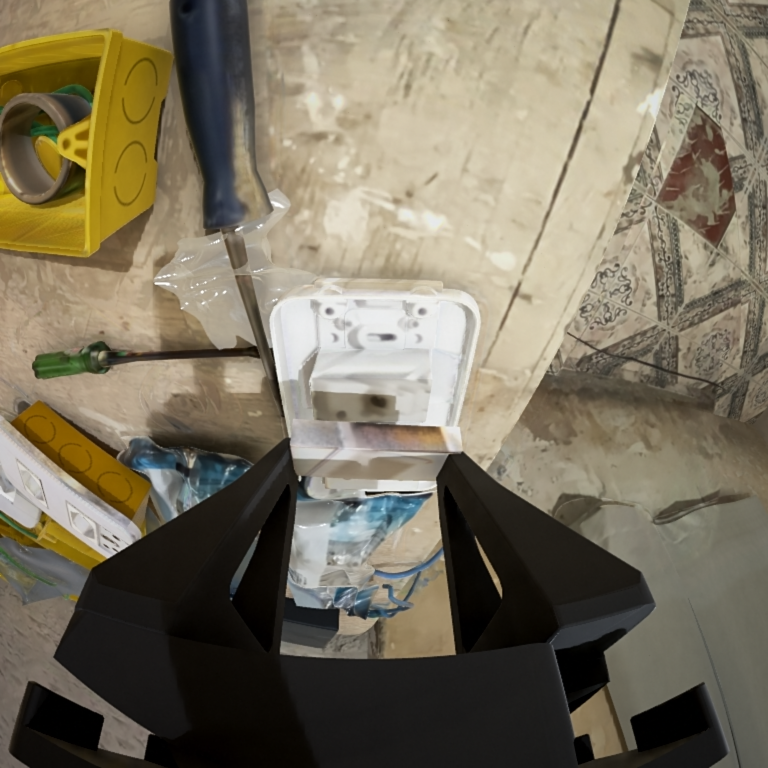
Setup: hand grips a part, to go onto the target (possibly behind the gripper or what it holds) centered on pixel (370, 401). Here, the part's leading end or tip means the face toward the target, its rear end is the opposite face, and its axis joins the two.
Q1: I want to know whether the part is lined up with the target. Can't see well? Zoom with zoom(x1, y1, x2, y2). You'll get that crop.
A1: zoom(250, 280, 490, 520)
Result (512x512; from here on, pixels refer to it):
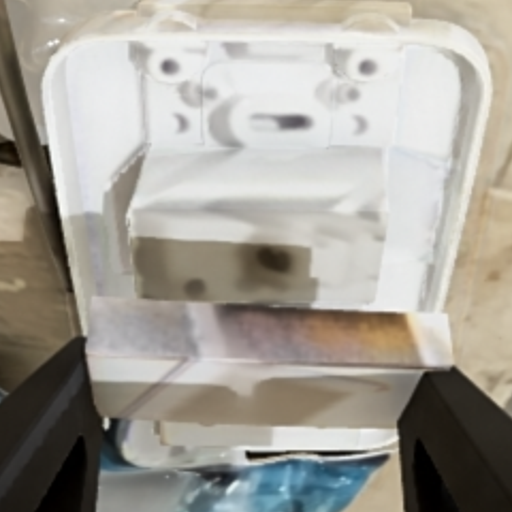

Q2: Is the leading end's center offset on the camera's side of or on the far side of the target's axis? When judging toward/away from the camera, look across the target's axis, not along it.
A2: Camera's side

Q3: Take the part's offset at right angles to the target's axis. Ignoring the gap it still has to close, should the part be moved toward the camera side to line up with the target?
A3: No

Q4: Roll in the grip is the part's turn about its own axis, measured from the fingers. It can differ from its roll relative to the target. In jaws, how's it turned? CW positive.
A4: +6.3°

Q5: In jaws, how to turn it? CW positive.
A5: -6.3°

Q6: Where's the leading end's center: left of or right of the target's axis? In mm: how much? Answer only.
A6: Right, 0.6 mm

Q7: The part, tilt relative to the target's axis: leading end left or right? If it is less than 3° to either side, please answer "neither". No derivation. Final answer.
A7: neither

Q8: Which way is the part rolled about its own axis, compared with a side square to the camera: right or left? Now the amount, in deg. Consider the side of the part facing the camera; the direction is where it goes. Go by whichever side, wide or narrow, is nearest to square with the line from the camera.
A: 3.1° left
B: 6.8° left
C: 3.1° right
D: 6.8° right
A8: D

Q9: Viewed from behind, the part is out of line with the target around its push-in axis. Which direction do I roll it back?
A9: Counterclockwise

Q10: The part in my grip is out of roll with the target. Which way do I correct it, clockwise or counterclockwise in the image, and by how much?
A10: Counterclockwise, by 5.5°.

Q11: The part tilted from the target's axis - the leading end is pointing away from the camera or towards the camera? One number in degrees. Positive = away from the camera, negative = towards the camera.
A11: -15.1

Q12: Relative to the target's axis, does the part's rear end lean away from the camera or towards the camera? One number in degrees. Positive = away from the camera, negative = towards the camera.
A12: 15.1

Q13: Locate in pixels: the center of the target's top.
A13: [256, 259]

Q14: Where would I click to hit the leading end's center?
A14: [259, 354]

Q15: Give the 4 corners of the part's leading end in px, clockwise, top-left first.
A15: [87, 294], [446, 313], [393, 398], [99, 384]

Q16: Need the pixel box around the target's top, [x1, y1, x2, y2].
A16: [124, 205, 391, 306]

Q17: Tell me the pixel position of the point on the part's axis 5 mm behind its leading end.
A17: [259, 386]

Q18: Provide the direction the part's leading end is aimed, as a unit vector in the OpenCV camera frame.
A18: [-0.02, -0.81, 0.58]

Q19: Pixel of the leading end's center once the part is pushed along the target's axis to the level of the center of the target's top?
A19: [260, 206]

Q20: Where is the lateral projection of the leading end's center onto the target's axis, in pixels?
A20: [254, 406]
